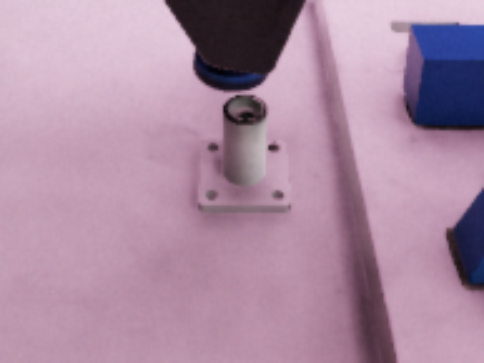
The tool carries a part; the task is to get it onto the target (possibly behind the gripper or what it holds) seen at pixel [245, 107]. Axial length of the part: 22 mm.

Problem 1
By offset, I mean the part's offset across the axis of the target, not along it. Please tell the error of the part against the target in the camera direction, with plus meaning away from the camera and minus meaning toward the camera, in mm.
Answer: +3.0 mm
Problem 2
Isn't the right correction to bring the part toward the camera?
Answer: Yes
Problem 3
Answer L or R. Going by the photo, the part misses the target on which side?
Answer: L
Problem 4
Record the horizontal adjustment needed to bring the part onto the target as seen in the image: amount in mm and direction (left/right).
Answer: 2.8 mm right
